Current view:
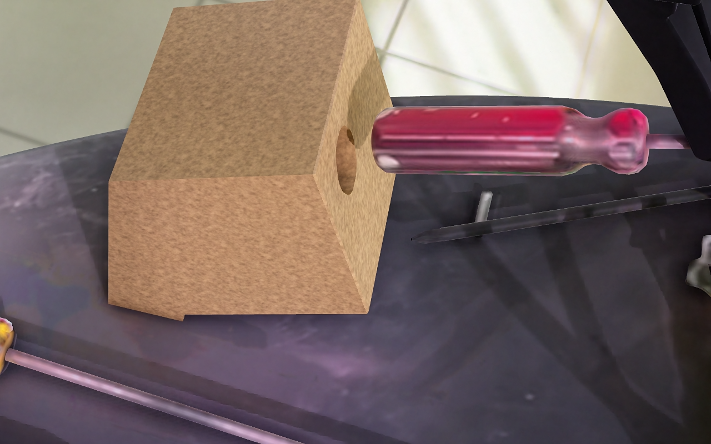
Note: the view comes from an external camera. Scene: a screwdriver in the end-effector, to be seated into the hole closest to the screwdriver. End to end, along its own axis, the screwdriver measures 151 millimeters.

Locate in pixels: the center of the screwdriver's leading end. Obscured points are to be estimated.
[375, 140]

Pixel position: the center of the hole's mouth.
[346, 160]

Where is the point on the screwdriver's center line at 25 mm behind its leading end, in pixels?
[470, 140]

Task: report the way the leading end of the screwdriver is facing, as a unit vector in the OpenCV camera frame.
[-0.93, -0.03, 0.37]

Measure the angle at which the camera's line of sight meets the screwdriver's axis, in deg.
69

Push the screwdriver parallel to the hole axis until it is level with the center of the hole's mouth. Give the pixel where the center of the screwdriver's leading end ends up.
[344, 141]

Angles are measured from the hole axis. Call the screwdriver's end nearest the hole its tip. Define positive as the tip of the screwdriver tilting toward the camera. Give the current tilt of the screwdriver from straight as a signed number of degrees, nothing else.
-5

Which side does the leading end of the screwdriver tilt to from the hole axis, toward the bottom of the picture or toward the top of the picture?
Up
